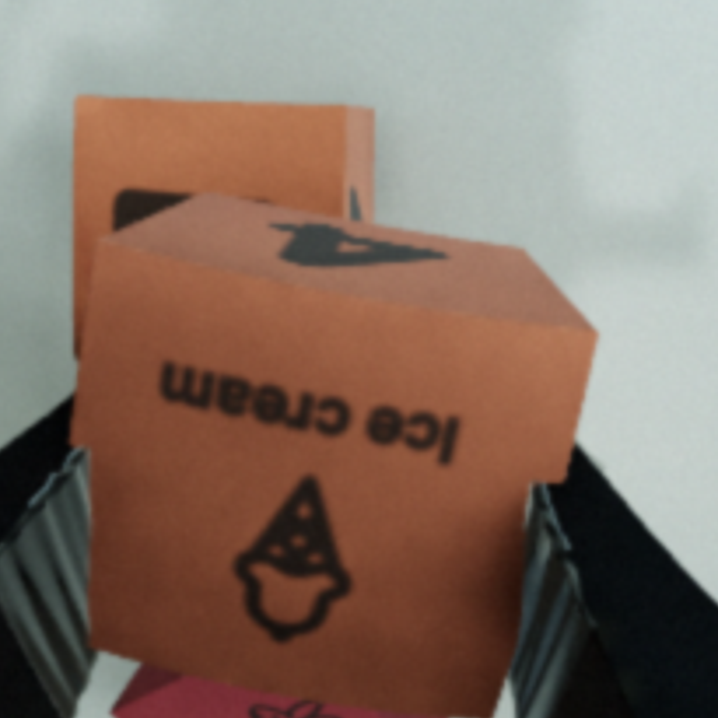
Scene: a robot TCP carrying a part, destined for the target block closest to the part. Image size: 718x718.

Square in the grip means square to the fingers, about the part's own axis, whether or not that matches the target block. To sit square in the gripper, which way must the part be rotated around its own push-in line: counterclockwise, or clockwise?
It must be rotated counterclockwise, by 8 degrees.
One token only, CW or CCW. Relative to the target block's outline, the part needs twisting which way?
CCW
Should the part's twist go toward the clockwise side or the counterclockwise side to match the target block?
counterclockwise
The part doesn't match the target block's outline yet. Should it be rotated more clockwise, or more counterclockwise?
It should be rotated more counterclockwise.
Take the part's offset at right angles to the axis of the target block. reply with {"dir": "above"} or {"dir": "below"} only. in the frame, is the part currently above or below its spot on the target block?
{"dir": "below"}
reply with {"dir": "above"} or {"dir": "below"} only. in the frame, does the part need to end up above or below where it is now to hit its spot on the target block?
{"dir": "above"}
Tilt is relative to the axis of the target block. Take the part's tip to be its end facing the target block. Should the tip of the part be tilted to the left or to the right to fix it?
The tip should be tilted to the right.
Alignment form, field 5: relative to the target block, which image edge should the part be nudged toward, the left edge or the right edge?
Left edge
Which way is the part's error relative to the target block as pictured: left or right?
Right
